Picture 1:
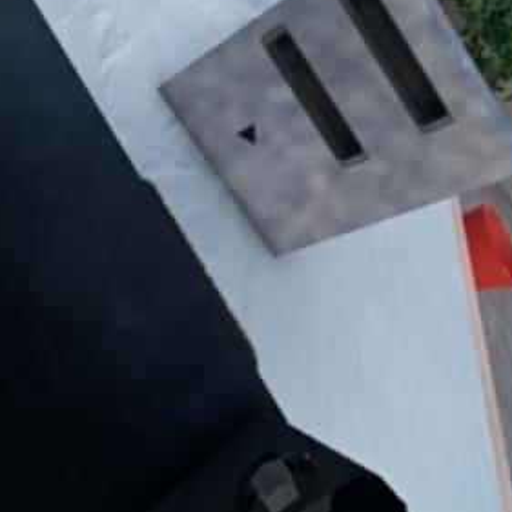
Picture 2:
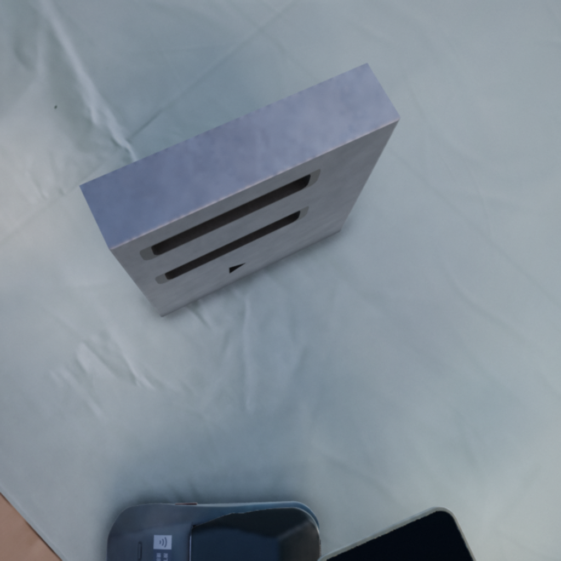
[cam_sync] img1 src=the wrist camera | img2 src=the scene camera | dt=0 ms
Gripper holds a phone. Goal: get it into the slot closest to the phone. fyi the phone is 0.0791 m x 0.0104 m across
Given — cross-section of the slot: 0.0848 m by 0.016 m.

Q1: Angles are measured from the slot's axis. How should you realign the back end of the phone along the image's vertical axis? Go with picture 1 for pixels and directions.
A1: Tilt it down

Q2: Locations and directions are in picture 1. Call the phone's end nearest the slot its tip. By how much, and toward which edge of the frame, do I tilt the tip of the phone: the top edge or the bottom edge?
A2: 11° toward the top edge

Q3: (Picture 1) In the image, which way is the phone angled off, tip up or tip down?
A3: Tip down

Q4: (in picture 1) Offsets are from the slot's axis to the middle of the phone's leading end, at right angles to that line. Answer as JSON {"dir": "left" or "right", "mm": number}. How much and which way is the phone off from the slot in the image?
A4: {"dir": "left", "mm": 1.6}

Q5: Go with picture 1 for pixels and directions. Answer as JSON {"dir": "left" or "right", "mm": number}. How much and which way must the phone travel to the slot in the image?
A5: {"dir": "right", "mm": 1.6}

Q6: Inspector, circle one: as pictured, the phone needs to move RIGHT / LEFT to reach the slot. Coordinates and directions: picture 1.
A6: Right

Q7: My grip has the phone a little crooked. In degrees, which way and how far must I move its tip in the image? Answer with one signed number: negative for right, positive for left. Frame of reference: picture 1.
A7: -3°
